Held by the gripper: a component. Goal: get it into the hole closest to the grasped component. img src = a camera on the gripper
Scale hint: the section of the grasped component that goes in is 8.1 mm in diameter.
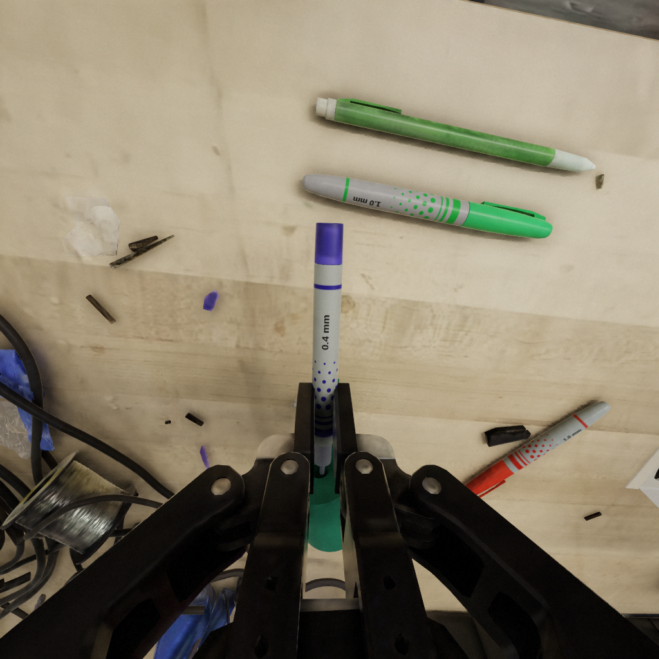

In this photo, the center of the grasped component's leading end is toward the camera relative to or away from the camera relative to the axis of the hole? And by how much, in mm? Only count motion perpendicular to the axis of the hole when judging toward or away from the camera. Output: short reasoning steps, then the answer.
Leading end at (321,474), hole at (320,470)
Gap along the axis ≈ 0.9 mm
Pushed straight in, it lands at (322,475)
Its miss has a component of 5.5 px toward the camera
Scale that way ≈ 1.75 px/mm
Offset = 5.5 / 1.75 = 3.1 mm
Final answer: 3.1 mm toward
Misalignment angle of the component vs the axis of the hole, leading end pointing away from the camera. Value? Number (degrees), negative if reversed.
-4
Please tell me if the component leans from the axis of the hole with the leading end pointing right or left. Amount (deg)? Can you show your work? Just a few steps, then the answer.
Leading end at (321,474)
50 mm back along its center line: (324,381)
If it were straight, that would be at (300,390)
The difference has a component of 27.0 px right
At about 2.43 px/mm, that's 27.0 / 2.43 = 11.1 mm
Its back end leans asin(11.1 / 50) = 13° that way, so its leading end points left
Final answer: 13 deg left
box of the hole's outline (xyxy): [311, 462, 329, 478]
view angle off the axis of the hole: 40 deg
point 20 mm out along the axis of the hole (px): (312,440)
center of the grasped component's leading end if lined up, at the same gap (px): (320,468)
